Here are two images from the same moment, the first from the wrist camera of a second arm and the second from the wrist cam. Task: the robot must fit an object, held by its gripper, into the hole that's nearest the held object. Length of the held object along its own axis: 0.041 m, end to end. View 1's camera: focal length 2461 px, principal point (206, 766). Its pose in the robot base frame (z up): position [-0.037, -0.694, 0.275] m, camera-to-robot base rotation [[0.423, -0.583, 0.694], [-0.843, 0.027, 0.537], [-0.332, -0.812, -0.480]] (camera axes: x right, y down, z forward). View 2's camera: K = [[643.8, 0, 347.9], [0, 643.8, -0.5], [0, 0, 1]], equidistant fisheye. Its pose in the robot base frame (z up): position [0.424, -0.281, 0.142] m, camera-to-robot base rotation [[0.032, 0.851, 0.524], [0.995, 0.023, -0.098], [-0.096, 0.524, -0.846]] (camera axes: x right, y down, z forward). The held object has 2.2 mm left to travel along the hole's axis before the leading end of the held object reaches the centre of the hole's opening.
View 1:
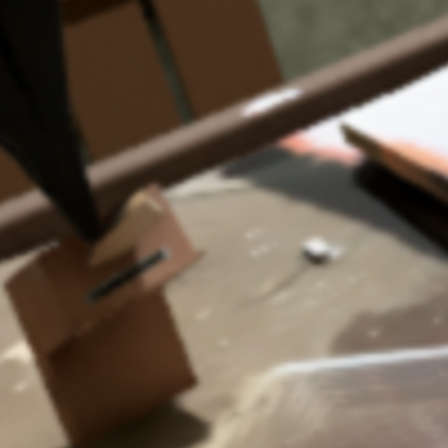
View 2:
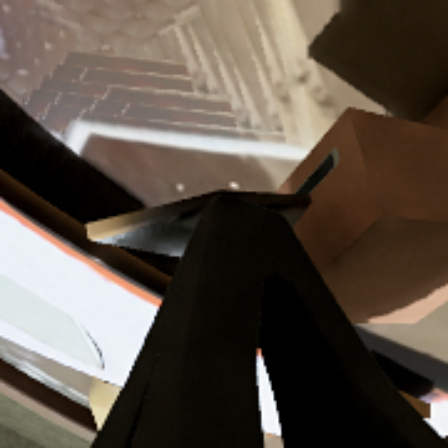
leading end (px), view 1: (116, 253)
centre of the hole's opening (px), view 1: (127, 275)
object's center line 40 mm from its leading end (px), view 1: (143, 196)
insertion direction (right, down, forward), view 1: [-0.30, 0.00, 0.96]
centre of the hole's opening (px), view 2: (299, 195)
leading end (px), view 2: (297, 223)
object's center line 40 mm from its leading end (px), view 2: (93, 233)
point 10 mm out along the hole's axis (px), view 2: (255, 188)
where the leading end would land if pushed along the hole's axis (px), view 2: (307, 224)
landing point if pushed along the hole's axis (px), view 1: (114, 254)
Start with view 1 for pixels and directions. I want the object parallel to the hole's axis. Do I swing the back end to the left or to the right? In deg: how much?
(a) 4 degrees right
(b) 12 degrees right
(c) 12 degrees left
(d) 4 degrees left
a
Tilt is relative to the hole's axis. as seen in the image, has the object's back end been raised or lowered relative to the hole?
it's been raised.
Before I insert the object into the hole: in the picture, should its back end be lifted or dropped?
Dropped
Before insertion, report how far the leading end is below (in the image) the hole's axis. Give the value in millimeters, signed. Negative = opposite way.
-5.7
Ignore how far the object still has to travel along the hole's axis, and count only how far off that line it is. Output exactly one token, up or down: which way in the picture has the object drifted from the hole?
up
